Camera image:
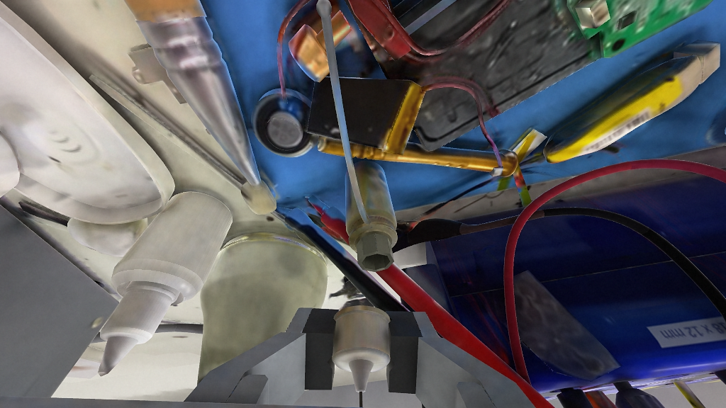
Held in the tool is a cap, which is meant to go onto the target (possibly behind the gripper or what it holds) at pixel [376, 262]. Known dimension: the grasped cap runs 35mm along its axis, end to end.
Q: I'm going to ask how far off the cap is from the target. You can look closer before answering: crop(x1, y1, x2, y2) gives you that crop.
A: crop(240, 158, 490, 408)
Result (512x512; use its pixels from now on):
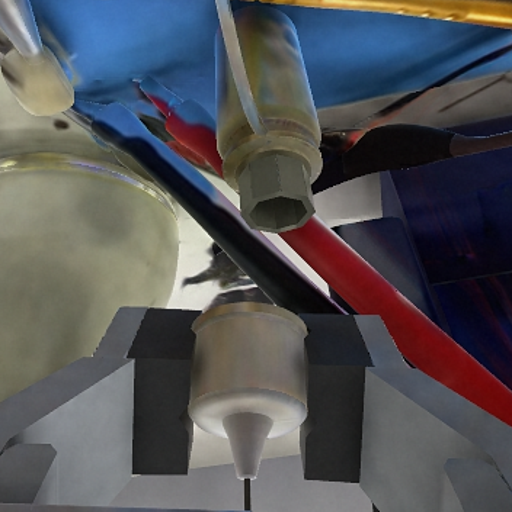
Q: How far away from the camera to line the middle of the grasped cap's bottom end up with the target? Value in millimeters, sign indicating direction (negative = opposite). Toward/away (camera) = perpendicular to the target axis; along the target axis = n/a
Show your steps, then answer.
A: Leading end at [248, 333], target at [278, 213]
Gap along the axis ≈ 17.1 mm
Pushed straight on, it lands at [243, 241]
Its miss has a component of 24.6 px farther from the camera
Scale that way ≈ 2.82 px/mm
Offset = 24.6 / 2.82 = 8.7 mm
Answer: -8.7
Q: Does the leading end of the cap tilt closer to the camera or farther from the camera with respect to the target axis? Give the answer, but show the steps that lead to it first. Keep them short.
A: If it were straight, the cap would be seen about 70° from end-on
It's seen about 63° from end-on
Its tail end leans 70 - 63 = 7° closer to the camera, so its leading end points farther from the camera
Answer: Farther
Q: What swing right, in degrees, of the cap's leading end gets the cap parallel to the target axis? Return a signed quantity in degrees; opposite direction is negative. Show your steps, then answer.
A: Leading end at [248, 333]
20 mm back along its center line: [246, 484]
If it were straight, that would be at [258, 488]
The difference has a component of 10.8 px left
At about 7.42 px/mm, that's 10.8 / 7.42 = 1.5 mm
Its tail end leans asin(1.5 / 20) = 4° that way, so its leading end points right
Answer: -4
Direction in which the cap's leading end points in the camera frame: [0.01, -0.58, 0.81]
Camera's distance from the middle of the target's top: 8.7 cm
